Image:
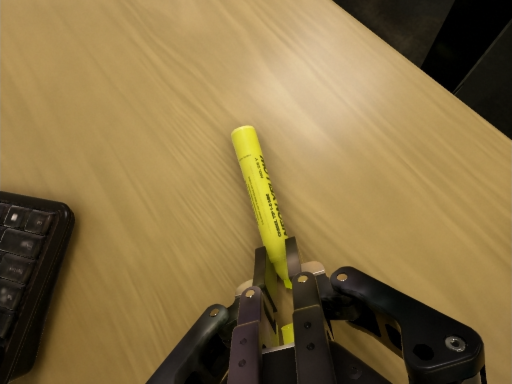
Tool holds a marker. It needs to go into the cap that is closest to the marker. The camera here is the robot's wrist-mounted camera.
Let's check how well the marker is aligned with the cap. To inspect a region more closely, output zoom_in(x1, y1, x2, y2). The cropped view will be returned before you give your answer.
zoom_in(220, 244, 360, 384)
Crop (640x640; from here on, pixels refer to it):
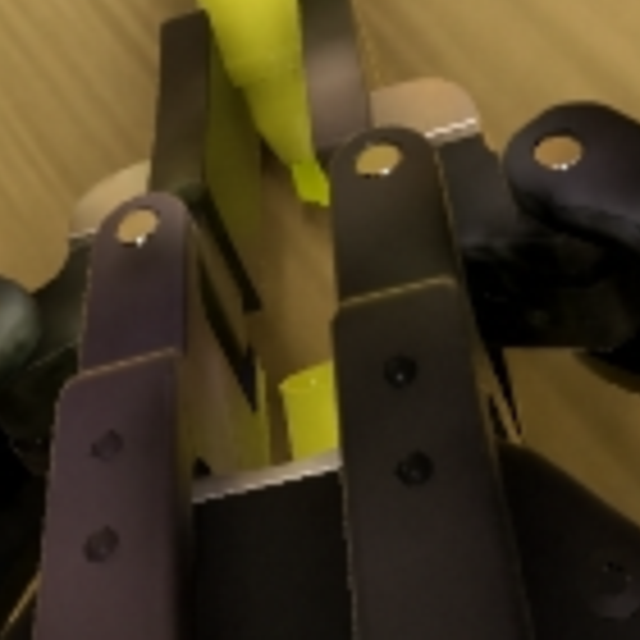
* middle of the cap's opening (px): [333, 372]
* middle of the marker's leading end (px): [329, 209]
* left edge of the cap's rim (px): [286, 385]
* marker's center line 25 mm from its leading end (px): [275, 32]
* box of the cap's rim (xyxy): [286, 356, 380, 389]
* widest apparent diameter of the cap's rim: 97 px
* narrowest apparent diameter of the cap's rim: 21 px
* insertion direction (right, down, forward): [0.26, 0.93, -0.26]
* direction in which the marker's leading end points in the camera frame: [0.28, 0.94, -0.20]
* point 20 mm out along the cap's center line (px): [291, 219]
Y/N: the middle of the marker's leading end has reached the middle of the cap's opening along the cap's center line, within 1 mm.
no
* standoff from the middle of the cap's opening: 19.9 mm
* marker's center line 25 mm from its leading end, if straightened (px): [279, 31]
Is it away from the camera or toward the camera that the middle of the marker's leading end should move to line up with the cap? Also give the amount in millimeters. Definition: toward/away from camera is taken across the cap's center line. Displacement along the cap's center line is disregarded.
Unclear from this view: probably between 12.0 mm toward and 0.0 mm. A closer look or another angle would help.
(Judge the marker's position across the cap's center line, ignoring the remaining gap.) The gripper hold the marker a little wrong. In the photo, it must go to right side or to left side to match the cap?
Left side
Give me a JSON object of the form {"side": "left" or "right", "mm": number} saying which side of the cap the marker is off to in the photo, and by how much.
{"side": "right", "mm": 5.4}
